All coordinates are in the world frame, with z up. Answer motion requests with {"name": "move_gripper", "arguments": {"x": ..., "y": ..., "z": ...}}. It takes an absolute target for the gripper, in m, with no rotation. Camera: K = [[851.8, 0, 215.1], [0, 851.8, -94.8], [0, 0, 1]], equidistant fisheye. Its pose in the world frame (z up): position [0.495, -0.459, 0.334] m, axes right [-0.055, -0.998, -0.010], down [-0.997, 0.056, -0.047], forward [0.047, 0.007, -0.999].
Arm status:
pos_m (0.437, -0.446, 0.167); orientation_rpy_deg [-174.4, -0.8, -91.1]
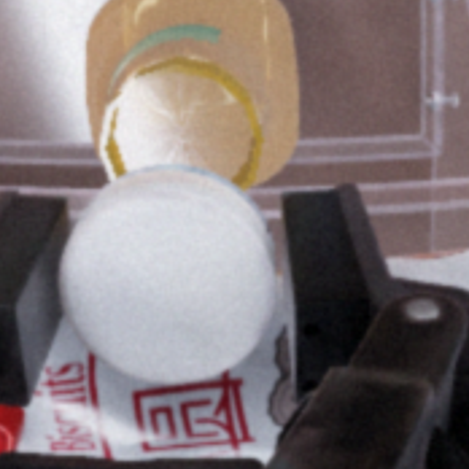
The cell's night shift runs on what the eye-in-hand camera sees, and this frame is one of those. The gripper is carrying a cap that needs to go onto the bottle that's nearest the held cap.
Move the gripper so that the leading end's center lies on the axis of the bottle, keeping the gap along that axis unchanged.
{"name": "move_gripper", "arguments": {"x": 0.457, "y": -0.448, "z": 0.167}}
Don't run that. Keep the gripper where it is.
{"name": "move_gripper", "arguments": {"x": 0.437, "y": -0.446, "z": 0.167}}
